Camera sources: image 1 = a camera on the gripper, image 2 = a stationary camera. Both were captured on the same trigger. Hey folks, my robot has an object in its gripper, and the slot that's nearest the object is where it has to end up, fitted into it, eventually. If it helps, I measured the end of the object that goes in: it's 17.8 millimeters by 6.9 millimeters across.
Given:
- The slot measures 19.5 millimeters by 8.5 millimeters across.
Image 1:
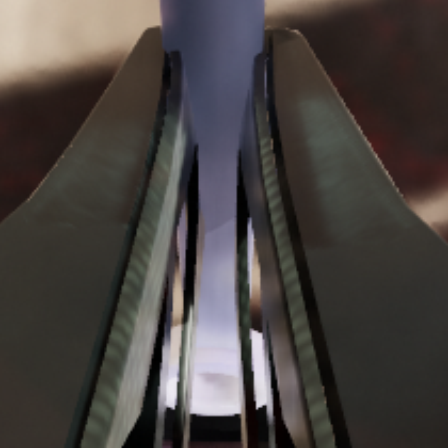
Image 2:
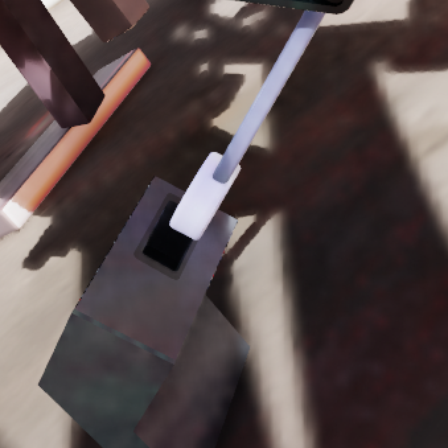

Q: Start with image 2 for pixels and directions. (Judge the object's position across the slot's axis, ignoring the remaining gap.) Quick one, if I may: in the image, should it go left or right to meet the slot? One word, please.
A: left
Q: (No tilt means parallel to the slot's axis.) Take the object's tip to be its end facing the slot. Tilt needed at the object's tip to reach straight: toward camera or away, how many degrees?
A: Away, 7°
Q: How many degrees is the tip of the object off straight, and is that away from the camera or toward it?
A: 7°, toward the camera
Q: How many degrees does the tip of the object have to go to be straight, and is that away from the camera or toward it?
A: 7°, away from the camera
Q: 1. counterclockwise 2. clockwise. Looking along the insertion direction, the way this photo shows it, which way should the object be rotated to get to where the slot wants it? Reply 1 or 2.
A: 1
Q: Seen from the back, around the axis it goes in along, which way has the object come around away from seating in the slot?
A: Clockwise
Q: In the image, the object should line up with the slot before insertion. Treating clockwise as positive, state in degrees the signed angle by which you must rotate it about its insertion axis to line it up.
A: -3°
